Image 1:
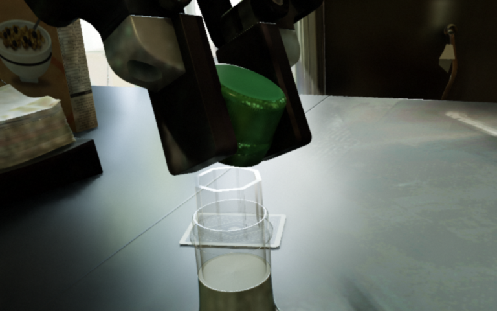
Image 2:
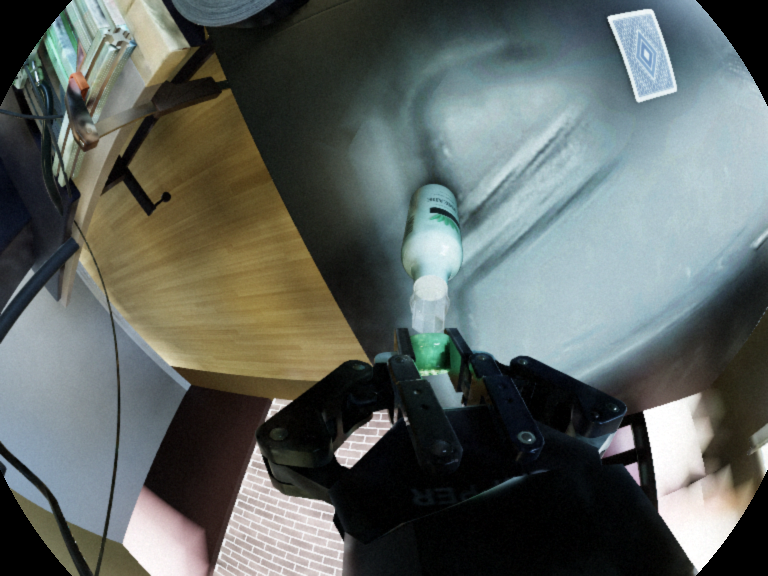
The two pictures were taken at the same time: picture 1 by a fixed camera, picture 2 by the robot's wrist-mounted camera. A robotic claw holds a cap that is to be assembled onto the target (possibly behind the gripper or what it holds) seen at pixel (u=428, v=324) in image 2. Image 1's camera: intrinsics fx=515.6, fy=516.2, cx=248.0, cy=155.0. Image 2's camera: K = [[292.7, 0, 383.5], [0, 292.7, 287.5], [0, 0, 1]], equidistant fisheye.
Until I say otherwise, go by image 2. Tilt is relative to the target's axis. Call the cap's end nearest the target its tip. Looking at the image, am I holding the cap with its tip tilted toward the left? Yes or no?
Yes
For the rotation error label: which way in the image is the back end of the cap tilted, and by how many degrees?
Right, 8°
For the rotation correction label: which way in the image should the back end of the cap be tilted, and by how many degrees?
Left, 8°
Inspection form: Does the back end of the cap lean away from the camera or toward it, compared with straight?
The back end leans 24° away from the camera.
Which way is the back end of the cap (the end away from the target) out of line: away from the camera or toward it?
Away from the camera
